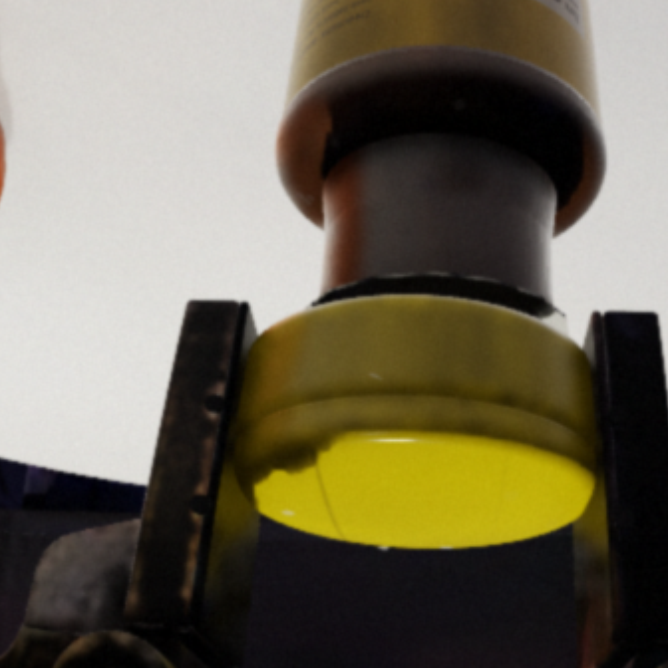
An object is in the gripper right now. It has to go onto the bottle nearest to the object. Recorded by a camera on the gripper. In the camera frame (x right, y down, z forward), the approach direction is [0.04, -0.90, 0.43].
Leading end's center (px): (418, 383)
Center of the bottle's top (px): (435, 336)
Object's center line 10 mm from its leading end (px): (415, 465)
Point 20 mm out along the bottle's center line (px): (430, 479)
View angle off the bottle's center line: 66.9 degrees
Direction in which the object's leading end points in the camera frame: [0.04, -0.86, 0.51]
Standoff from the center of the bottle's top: 12.8 mm
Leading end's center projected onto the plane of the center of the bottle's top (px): (422, 283)

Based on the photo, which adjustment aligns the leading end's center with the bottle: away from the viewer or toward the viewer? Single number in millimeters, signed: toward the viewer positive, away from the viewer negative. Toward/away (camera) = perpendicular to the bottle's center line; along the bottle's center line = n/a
-16.1

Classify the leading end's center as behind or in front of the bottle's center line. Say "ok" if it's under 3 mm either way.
In front

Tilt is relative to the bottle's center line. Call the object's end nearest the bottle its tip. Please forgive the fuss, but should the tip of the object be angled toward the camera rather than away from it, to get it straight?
Yes

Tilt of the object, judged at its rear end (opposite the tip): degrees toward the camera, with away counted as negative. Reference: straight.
5.2°
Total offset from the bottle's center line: 16.2 mm
